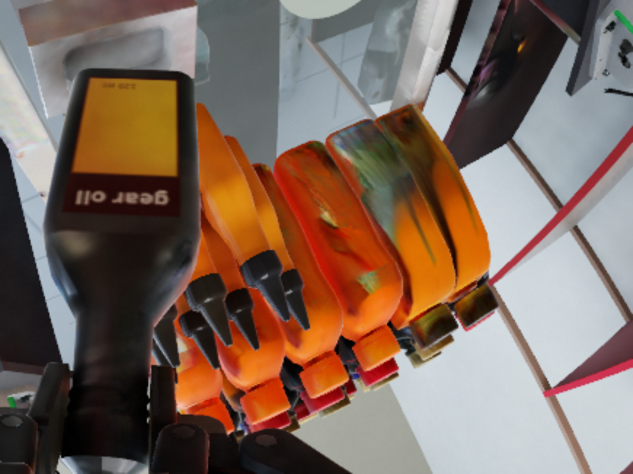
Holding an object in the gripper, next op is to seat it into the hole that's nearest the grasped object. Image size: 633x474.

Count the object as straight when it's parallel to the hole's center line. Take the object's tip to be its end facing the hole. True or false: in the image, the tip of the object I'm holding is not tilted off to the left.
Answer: True
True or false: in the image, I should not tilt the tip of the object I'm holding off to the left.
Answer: False
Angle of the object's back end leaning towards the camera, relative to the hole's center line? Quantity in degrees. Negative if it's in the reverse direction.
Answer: 13
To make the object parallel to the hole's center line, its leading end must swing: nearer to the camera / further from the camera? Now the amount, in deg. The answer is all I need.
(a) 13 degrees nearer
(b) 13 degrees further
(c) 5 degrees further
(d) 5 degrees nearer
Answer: a
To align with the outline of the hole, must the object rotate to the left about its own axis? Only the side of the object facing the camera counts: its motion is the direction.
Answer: Yes
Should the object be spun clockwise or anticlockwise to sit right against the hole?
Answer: anticlockwise
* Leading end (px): [134, 94]
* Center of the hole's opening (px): [119, 62]
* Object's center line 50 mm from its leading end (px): [127, 168]
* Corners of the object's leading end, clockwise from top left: [75, 65], [193, 69], [188, 121], [80, 117]
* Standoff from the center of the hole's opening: 24.6 mm
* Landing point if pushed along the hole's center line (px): [119, 63]
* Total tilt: 22 degrees
